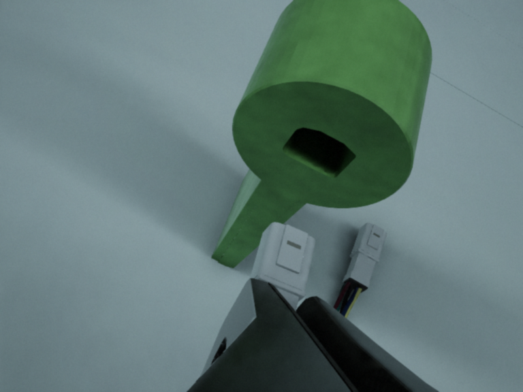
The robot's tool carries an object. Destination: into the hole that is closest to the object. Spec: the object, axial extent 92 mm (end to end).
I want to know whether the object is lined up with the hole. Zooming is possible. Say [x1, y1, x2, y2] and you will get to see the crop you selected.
[190, 70, 430, 310]
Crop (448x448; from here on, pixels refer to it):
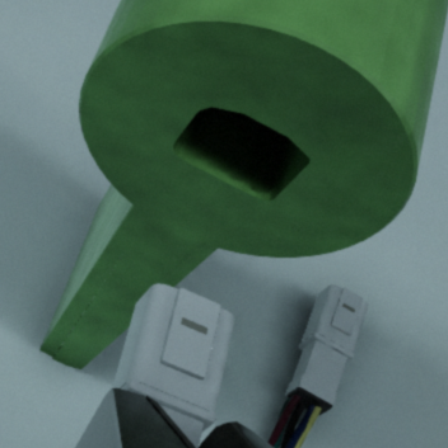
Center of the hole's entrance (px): (240, 152)
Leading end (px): (186, 309)
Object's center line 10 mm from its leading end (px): (165, 381)
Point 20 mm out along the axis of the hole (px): (203, 270)
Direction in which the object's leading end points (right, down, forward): [0.27, -0.77, 0.57]
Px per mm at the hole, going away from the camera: 4.9
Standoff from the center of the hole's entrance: 27.4 mm
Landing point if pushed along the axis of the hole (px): (240, 142)
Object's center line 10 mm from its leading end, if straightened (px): (163, 380)

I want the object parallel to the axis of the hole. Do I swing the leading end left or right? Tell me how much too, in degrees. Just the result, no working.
1 degree right

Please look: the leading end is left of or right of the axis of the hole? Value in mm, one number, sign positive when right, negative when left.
-0.4

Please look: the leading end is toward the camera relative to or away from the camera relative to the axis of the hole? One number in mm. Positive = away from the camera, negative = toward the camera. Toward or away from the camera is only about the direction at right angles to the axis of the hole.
-2.0

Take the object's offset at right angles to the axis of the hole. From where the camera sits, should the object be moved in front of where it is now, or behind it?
behind
